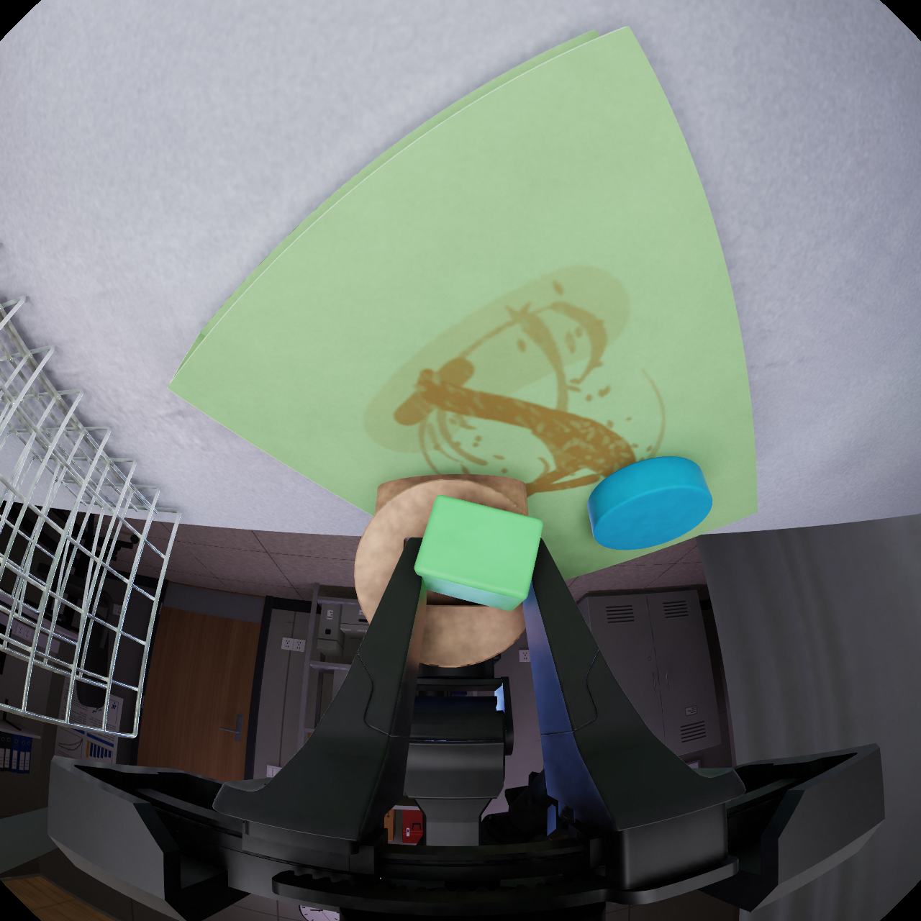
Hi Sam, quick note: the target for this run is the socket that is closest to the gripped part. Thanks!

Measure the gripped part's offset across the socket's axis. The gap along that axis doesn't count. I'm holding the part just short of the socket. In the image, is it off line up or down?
up
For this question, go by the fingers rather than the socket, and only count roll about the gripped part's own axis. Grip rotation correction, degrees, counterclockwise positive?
+15°
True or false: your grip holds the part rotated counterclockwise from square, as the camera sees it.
False
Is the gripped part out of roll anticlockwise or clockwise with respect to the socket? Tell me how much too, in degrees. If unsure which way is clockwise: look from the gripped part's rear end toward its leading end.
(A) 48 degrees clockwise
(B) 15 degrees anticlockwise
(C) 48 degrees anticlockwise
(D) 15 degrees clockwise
D
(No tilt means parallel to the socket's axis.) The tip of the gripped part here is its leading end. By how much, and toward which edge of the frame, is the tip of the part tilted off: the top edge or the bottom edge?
8° toward the bottom edge
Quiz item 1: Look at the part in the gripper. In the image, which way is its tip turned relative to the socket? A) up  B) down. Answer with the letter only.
B
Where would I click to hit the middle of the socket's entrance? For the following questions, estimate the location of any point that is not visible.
(449, 571)
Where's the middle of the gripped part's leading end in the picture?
(475, 568)
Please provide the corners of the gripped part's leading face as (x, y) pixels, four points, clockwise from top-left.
(440, 525), (527, 547), (512, 612), (421, 588)
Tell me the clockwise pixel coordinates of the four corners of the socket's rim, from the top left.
(403, 537), (495, 537), (496, 606), (402, 605)
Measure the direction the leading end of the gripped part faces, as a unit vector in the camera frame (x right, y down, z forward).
[-0.01, 0.44, 0.90]
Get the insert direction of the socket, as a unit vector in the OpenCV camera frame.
[0.00, 0.31, 0.95]
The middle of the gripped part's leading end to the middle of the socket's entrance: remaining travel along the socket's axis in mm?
Unclear from nearly end-on: probably 0 to 7 mm. A look from the side would settle it.
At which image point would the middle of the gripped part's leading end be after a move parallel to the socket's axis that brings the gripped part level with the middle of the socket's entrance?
(475, 568)
